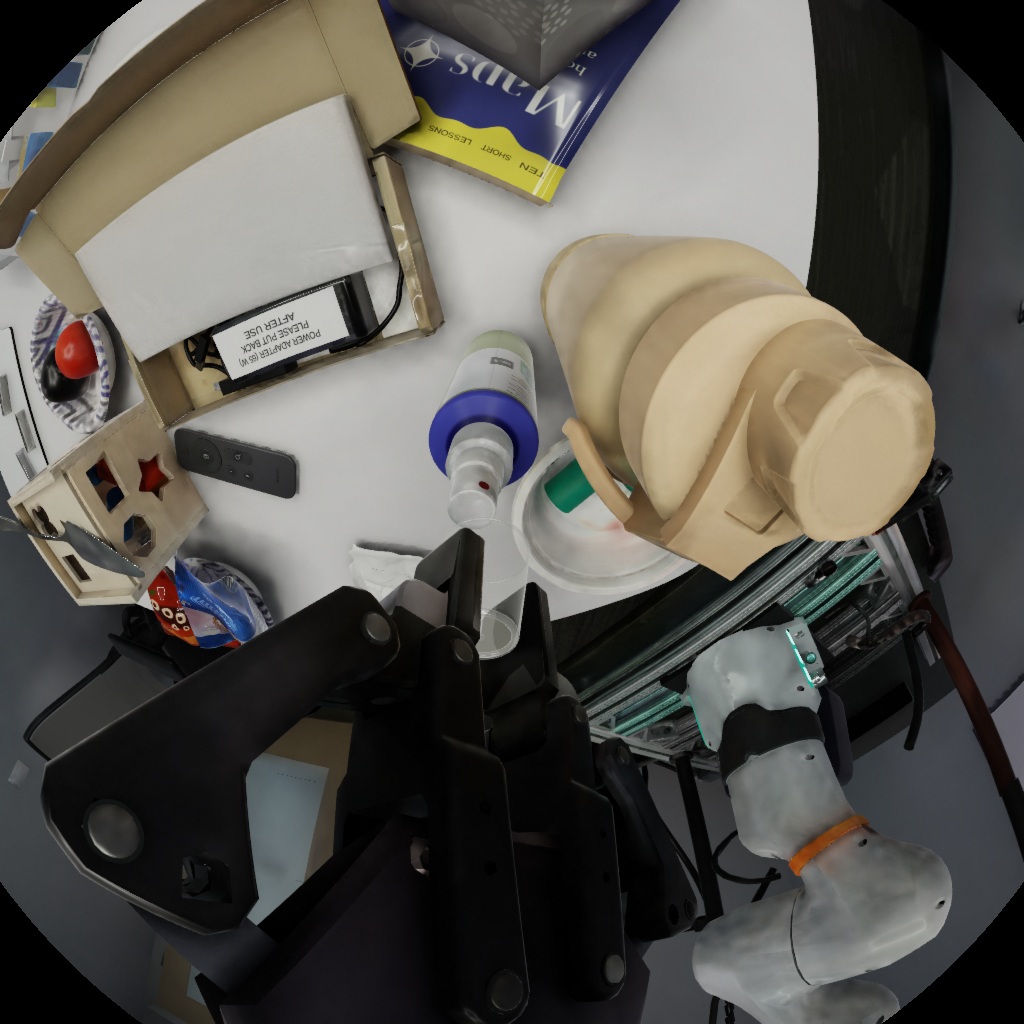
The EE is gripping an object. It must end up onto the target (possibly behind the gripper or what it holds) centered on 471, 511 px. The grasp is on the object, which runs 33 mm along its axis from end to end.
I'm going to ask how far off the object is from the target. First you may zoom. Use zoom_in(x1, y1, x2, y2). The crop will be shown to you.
zoom_in(400, 450, 600, 650)
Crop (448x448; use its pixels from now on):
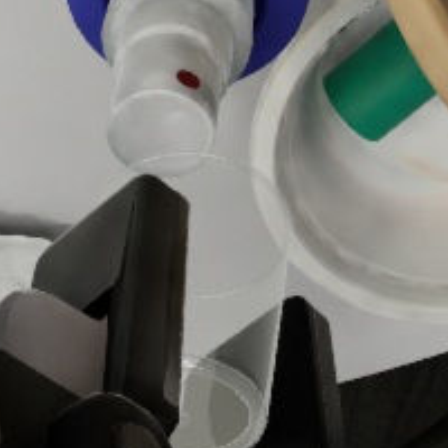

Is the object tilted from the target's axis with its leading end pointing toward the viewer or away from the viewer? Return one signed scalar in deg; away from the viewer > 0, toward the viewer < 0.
-1

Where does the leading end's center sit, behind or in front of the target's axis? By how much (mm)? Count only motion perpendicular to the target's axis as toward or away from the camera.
2.6 mm in front

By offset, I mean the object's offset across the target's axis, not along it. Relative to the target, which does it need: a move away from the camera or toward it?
away

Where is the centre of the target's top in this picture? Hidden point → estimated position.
(160, 136)

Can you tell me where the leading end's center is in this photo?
(192, 227)

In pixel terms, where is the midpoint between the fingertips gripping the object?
(183, 289)

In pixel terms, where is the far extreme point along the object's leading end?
(182, 296)

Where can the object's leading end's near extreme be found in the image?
(204, 149)

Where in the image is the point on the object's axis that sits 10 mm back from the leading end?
(188, 278)

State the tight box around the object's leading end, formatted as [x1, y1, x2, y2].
[94, 148, 292, 296]

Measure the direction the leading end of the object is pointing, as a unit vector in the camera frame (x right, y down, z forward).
[0.02, -0.59, 0.80]

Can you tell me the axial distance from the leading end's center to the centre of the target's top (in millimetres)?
23.8

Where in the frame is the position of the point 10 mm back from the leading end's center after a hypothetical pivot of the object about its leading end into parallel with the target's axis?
(188, 277)
